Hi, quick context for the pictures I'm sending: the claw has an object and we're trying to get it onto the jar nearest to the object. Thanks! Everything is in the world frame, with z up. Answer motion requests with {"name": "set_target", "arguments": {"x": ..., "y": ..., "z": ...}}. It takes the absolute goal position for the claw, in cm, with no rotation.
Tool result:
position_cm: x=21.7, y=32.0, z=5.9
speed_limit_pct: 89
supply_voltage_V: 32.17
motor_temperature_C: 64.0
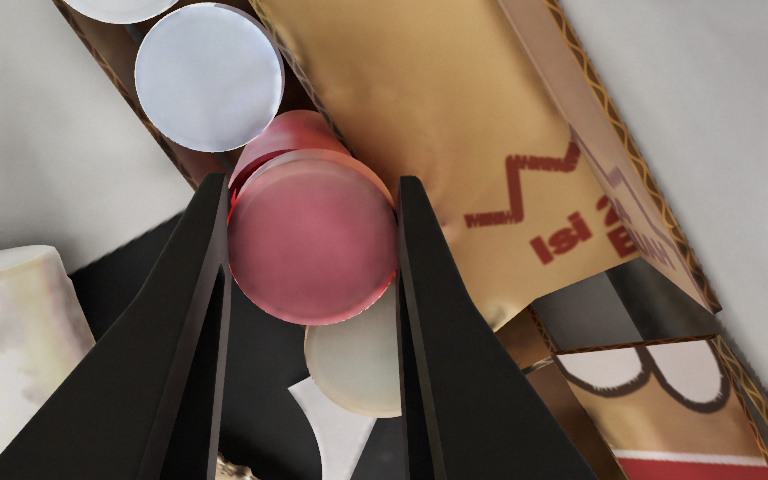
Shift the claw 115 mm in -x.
{"name": "set_target", "arguments": {"x": 10.2, "y": 32.0, "z": 5.9}}
